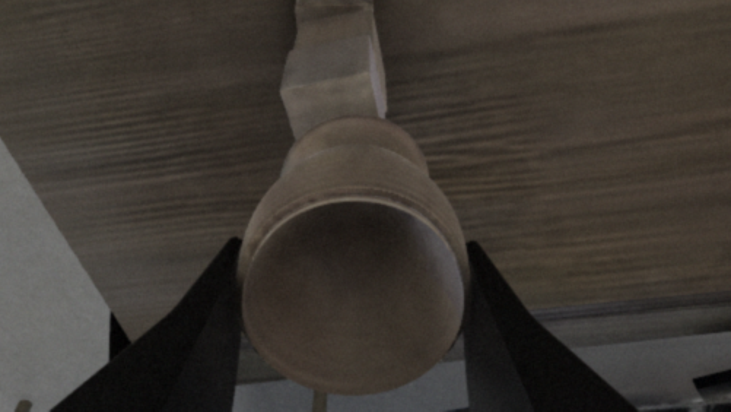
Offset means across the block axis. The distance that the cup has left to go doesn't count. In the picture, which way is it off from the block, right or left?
right
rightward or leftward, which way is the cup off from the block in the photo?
rightward
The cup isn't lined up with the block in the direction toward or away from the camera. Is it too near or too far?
Too near
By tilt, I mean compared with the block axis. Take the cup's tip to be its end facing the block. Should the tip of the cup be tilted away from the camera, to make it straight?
No
